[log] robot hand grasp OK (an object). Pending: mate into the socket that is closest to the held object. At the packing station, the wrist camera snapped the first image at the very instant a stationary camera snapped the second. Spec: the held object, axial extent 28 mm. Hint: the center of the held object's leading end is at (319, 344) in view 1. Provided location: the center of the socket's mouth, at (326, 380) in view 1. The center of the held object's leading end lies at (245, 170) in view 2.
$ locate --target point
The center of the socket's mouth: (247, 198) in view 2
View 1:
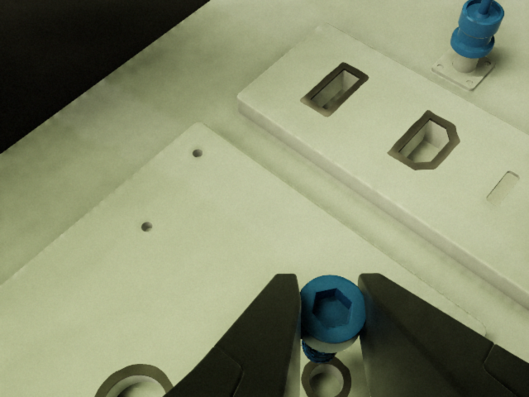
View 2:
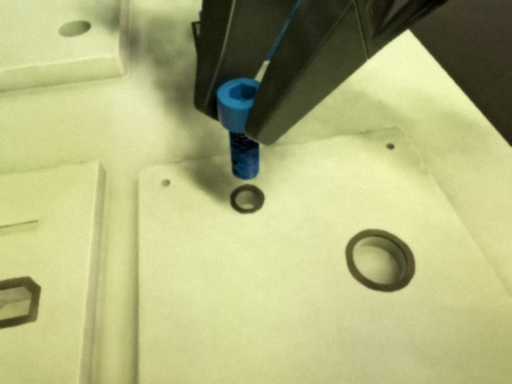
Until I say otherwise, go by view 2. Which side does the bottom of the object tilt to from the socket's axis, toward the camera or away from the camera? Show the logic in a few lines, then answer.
If it were straight, the object would be seen about 40° from end-on
It's seen about 43° from end-on
Its back end leans 43 - 40 = 3° away from the camera, so its bottom points toward the camera
=> toward

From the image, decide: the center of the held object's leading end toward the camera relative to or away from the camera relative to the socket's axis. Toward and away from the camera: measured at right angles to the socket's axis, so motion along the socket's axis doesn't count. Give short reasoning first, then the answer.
View 2: bottom at (245, 170), socket at (247, 198)
View 1: bottom at (319, 344), socket at (326, 380)
Let g be the gap along the axis, d the offset away from view 2's camera, and s the offset to the right in view 2
s ≈ 0.0 mm
In view 2 it looks 8.6 mm out along the axis: 0.57 g + 0.82 d = 8.6
In view 1 it looks 7.0 mm out along the axis: 0.24 g - 0.54 d - 0.81 s = 7.0
Solving: g = 20.6 mm, d = -3.8 mm
=> toward
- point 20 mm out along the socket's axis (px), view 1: (331, 358)
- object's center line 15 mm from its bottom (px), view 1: (325, 327)
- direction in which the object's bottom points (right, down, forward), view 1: [0.01, 0.47, 0.88]
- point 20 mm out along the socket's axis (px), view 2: (245, 162)
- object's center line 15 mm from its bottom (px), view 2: (244, 133)
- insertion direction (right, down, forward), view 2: [0.01, 0.59, 0.81]
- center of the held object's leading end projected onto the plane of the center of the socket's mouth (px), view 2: (247, 207)
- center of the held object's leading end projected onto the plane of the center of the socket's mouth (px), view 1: (316, 368)
